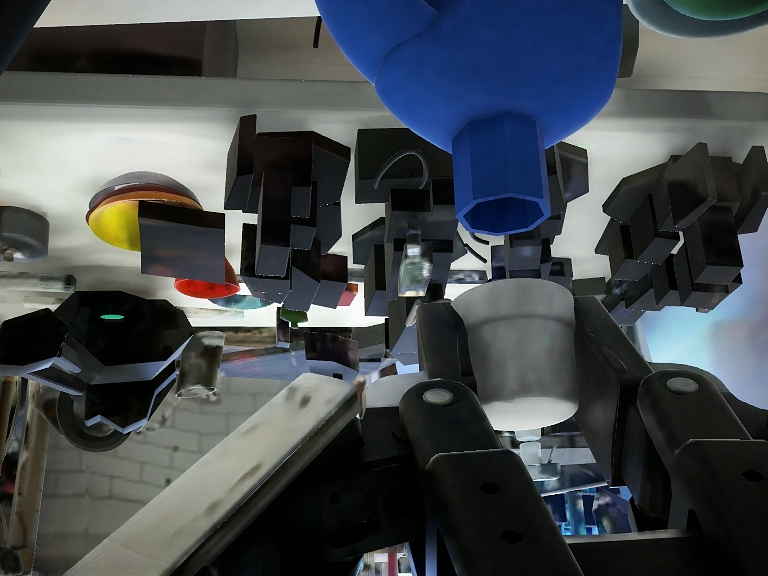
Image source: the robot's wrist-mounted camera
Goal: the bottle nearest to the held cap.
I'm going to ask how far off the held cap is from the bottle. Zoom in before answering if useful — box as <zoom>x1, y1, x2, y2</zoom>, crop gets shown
<zoom>320, 160, 660, 500</zoom>
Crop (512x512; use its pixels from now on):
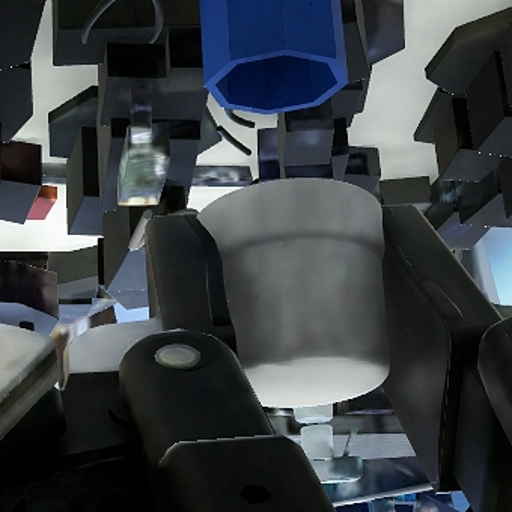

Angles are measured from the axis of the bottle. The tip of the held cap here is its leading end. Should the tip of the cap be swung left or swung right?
It should be swung right.

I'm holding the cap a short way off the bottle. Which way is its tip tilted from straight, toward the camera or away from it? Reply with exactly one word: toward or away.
away

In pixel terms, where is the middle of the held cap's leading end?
(285, 220)

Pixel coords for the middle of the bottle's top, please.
(276, 83)

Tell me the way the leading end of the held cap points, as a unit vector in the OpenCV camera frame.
[-0.04, -0.89, 0.46]

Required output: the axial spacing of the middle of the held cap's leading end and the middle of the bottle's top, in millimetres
20.6

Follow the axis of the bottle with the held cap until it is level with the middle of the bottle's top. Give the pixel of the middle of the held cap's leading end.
(275, 83)

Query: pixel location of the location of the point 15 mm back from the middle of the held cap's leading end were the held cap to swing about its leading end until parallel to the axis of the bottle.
(294, 328)

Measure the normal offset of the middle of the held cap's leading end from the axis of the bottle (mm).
0.2
